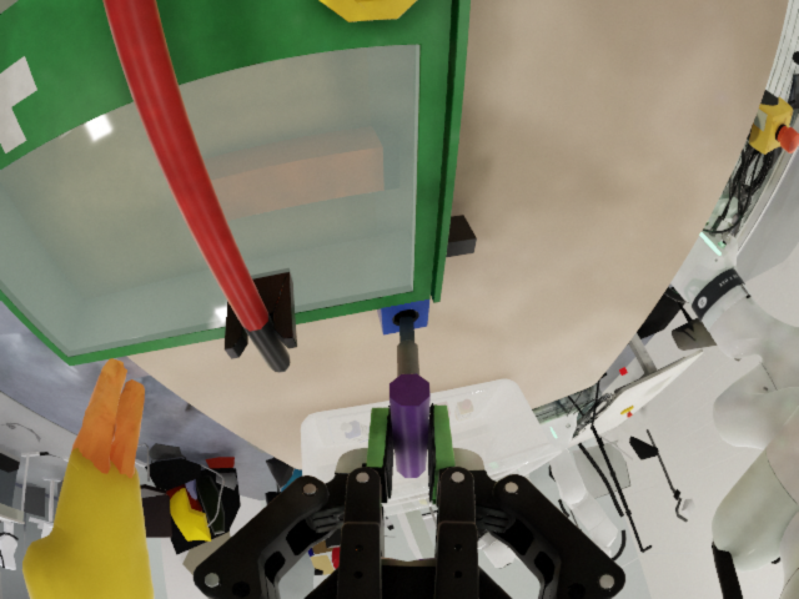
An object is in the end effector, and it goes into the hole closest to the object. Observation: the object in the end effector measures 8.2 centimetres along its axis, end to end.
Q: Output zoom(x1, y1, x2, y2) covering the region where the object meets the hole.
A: zoom(350, 270, 480, 400)
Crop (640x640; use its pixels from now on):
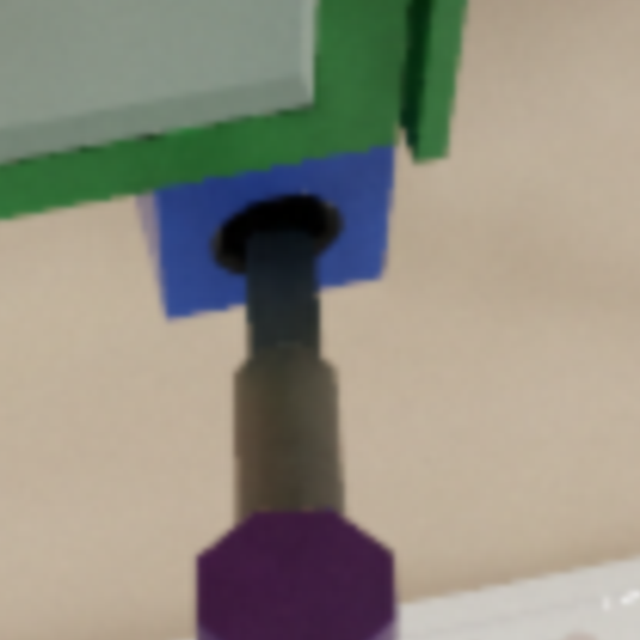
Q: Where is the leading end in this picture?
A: [280, 248]
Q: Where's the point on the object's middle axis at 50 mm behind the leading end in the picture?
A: [293, 592]
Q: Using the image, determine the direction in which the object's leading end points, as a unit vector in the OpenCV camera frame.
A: [-0.01, -0.64, 0.77]
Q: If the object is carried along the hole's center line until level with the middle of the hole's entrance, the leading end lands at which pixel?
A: [276, 235]
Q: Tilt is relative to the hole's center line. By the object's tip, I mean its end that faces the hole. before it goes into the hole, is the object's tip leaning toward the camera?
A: no
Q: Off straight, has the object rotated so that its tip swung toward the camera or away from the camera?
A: Away from the camera
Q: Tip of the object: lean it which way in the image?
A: Left
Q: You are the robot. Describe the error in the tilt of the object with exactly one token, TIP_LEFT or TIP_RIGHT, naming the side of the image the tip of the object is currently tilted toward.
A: TIP_RIGHT
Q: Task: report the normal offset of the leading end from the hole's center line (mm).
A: 0.2 mm
